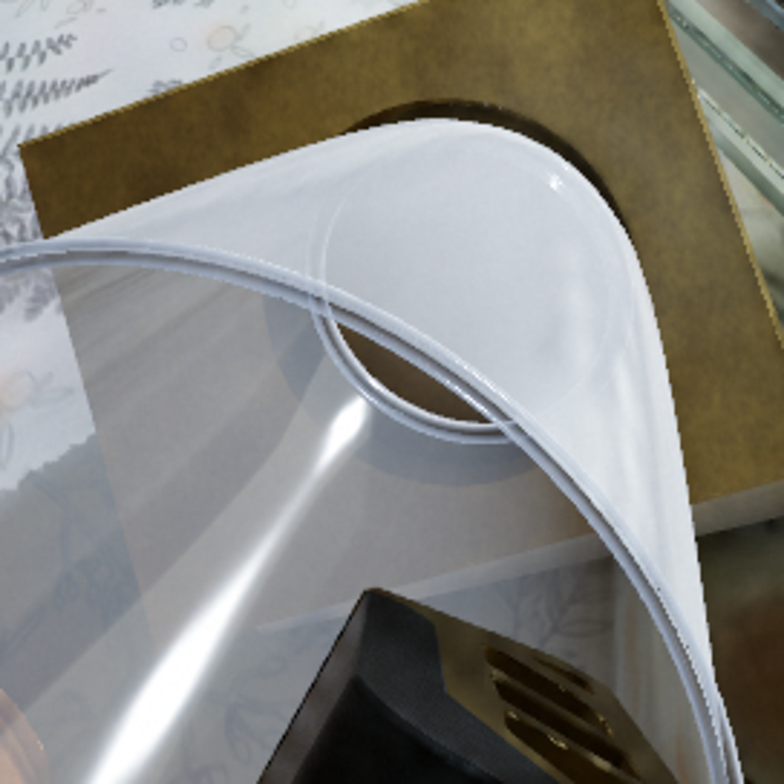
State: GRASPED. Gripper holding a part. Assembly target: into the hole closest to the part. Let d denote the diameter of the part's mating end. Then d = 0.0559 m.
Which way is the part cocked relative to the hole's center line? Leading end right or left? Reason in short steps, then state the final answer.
Leading end at (466, 283)
50 mm back along its center line: (361, 456)
If it were straight, that would be at (395, 331)
The difference has a component of 37.3 px left
At about 9.06 px/mm, that's 37.3 / 9.06 = 4.1 mm
Its rear end leans asin(4.1 / 50) = 5° that way, so its leading end points right
Answer: right

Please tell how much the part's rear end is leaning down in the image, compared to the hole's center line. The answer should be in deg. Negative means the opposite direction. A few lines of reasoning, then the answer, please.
Leading end at (466, 283)
50 mm back along its center line: (361, 456)
If it were straight, that would be at (395, 331)
The difference has a component of 130.6 px down in the image
At about 9.48 px/mm, that's 130.6 / 9.48 = 13.8 mm
Its rear end leans asin(13.8 / 50) = 16° that way, so its leading end points up in the image
Answer: 16

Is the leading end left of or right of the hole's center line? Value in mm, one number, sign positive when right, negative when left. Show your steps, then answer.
Leading end at (466, 283), hole at (445, 289)
Gap along the axis ≈ 8.5 mm
Pushed straight in, it lands at (474, 277)
Its miss has a component of 28.8 px right
Scale that way ≈ 6.44 px/mm
Offset = 28.8 / 6.44 = 4.5 mm
Answer: 4.5

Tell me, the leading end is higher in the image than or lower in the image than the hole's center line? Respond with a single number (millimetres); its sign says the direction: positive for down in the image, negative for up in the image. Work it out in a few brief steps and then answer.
Leading end at (466, 283), hole at (445, 289)
Gap along the axis ≈ 8.5 mm
Pushed straight in, it lands at (474, 277)
Its miss has a component of 12.4 px up in the image
Scale that way ≈ 6.6 px/mm
Offset = 12.4 / 6.6 = 1.9 mm
Answer: -1.9

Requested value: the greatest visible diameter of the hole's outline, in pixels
389

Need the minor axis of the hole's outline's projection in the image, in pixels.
373

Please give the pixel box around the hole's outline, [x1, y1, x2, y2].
[262, 98, 640, 486]

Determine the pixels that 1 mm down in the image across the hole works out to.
6.6

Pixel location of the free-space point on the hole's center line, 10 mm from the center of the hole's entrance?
(434, 297)

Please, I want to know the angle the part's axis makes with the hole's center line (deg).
17
